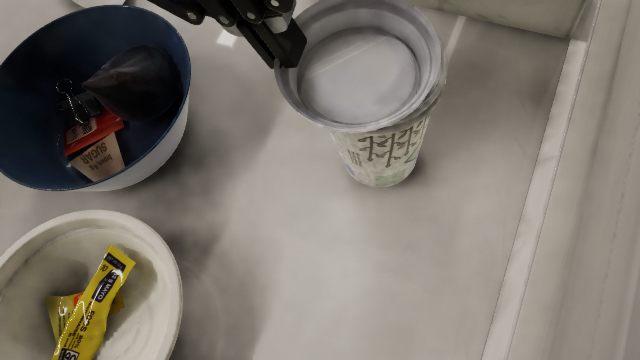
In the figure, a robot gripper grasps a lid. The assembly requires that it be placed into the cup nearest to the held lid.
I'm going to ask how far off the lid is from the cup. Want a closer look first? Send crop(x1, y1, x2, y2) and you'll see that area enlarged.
crop(220, 0, 490, 270)
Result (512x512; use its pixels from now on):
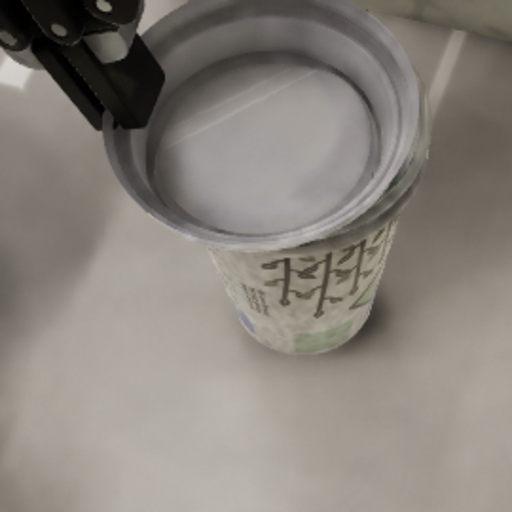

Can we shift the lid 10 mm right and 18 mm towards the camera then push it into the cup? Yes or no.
No. That move goes the wrong way. Shift the lid 10 mm right and 18 mm away from the camera. Then push it straight in.
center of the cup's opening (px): (290, 119)
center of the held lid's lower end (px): (262, 146)
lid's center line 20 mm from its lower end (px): (257, 106)
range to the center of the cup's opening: 33.2 cm
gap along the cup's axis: 12 mm
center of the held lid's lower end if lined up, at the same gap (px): (288, 97)
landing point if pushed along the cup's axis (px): (264, 167)
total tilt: 1°
